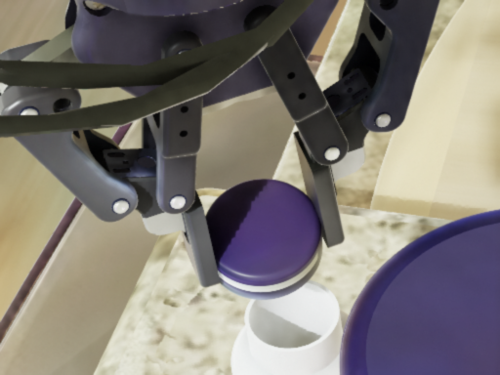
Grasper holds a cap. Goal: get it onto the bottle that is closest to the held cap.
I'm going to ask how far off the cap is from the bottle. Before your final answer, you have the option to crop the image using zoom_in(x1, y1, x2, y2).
zoom_in(120, 95, 400, 375)
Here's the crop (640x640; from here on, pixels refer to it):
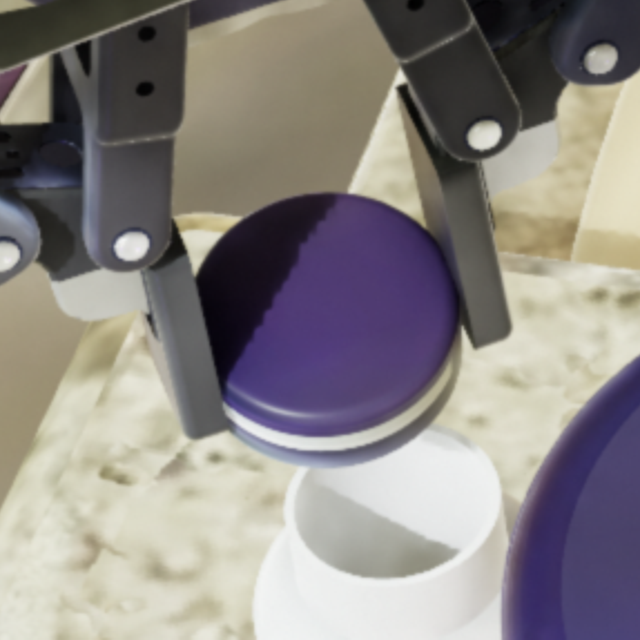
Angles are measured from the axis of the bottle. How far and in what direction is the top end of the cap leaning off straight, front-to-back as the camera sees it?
14° toward the camera
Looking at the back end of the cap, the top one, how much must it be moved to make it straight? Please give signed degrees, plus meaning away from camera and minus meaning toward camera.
+14°
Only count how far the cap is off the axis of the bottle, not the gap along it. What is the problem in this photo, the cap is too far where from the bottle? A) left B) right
A
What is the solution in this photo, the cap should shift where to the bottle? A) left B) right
B
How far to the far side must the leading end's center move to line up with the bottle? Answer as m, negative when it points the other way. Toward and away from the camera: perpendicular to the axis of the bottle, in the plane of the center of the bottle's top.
-0.003
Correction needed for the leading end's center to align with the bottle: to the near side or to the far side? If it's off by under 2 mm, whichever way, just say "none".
Near side
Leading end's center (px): x=329, y=352
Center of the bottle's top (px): x=391, y=501
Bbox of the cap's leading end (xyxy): [197, 238, 462, 470]
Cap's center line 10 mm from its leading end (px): x=324, y=318
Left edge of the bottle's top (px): x=283, y=520
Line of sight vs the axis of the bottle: 41 deg
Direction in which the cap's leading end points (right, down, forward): [0.08, 0.53, 0.84]
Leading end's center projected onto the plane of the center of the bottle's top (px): x=356, y=494
